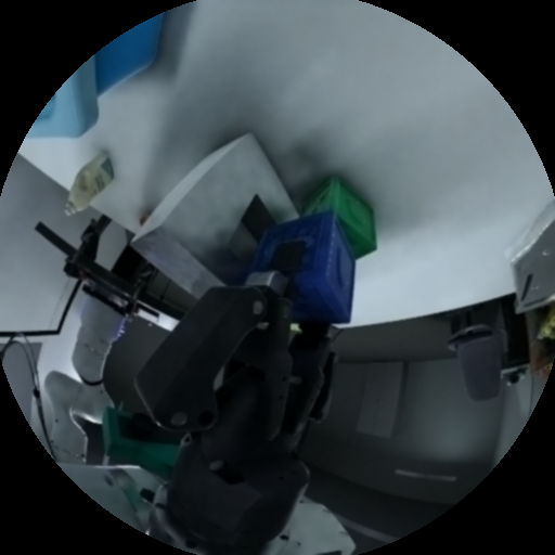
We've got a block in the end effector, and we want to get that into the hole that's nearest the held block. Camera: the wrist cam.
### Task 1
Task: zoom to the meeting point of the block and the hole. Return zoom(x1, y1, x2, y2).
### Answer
zoom(120, 140, 420, 440)
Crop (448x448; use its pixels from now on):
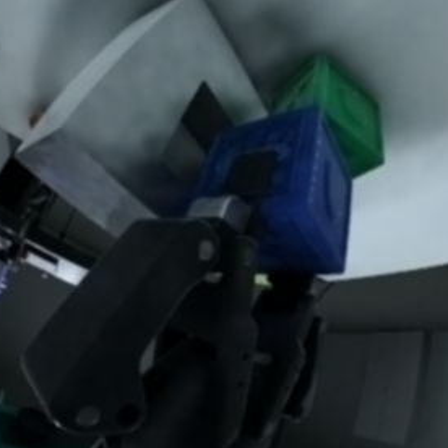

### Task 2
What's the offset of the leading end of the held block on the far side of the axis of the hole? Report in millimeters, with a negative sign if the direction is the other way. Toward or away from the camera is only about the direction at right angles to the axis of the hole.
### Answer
1

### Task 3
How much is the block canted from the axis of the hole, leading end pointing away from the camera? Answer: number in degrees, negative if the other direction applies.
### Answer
4

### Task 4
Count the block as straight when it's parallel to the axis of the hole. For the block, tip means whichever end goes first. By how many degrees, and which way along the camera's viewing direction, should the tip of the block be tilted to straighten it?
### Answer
4° toward the camera

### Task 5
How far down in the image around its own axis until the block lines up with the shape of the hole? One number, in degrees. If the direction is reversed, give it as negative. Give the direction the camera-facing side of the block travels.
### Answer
0

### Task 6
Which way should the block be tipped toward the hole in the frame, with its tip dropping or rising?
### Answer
rising

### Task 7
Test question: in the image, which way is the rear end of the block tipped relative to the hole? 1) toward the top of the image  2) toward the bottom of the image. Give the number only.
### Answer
1

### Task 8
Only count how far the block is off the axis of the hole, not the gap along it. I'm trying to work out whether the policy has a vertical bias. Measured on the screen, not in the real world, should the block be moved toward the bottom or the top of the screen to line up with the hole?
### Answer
Top
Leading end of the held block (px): [231, 205]
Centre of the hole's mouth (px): [213, 152]
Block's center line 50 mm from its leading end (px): [328, 194]
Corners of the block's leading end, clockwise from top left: [217, 131], [267, 193], [245, 275], [178, 222]
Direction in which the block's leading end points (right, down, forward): [-0.81, 0.09, 0.58]
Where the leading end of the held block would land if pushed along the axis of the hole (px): [220, 205]
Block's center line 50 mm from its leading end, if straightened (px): [330, 201]
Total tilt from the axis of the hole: 6°
